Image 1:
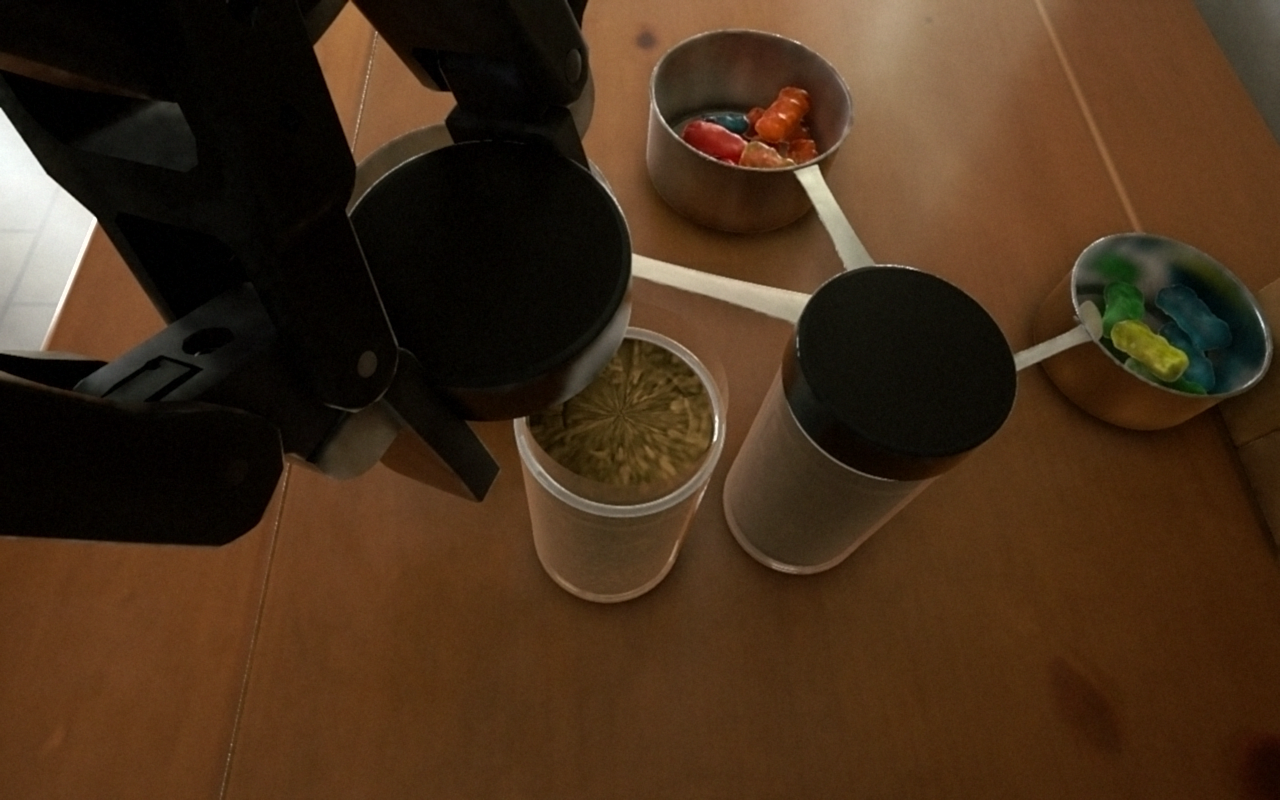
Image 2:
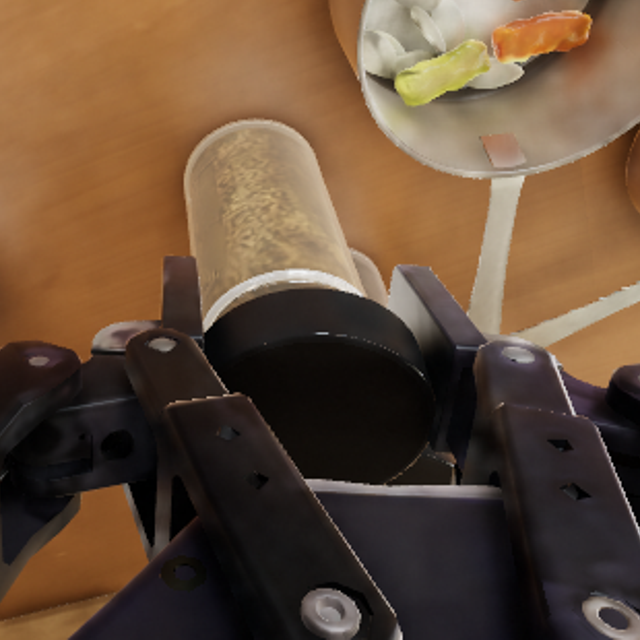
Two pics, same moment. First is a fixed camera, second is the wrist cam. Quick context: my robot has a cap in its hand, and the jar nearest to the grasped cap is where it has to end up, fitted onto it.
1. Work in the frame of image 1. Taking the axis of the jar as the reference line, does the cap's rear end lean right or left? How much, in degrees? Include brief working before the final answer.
Leading end at (495, 297)
10 mm back along its center line: (486, 261)
If it were straight, that would be at (489, 258)
The difference has a component of 3.4 px left
At about 6.68 px/mm, that's 3.4 / 6.68 = 0.5 mm
Its rear end leans asin(0.5 / 10) = 3° that way, so its leading end points right
=> Left, 3 degrees

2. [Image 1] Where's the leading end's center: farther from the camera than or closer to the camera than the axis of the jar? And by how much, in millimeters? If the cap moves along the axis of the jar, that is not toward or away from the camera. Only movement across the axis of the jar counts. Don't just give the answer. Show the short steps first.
Image 1: leading end at (495, 297), jar at (621, 412)
Image 2: leading end at (303, 376), jar at (287, 344)
Let g be the gap along the axis, d the offset away from image 1's camera, and s the offset to the right in image 1
s ≈ -22.0 mm
In image 1 it looks 16.4 mm out along the axis: 0.45 g + 0.88 d + 0.15 s = 16.4
In image 2 it looks 6.7 mm out along the axis: 0.71 g - 0.13 d + 0.69 s = 6.7
Solving: g = 31.9 mm, d = 6.1 mm
=> Farther, 6.1 mm

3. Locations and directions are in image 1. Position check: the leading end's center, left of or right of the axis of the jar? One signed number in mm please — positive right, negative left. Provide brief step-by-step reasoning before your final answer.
Leading end at (495, 297), jar at (621, 412)
Gap along the axis ≈ 31.9 mm
Pushed straight on, it lands at (511, 389)
Its miss has a component of 109.3 px left
Scale that way ≈ 4.97 px/mm
Offset = 109.3 / 4.97 = 22.0 mm
=> -22.0

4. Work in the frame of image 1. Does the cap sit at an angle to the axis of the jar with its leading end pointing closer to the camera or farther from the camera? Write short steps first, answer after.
If it were straight, the cap would be seen about 36° from end-on
It's seen about 33° from end-on
Its rear end leans 36 - 33 = 3° closer to the camera, so its leading end points farther from the camera
=> Farther
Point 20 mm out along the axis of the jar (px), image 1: (627, 361)
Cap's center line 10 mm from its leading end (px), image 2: (309, 416)
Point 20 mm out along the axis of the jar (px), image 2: (302, 407)
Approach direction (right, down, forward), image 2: [-0.03, -0.58, 0.81]
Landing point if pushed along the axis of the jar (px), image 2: (278, 272)
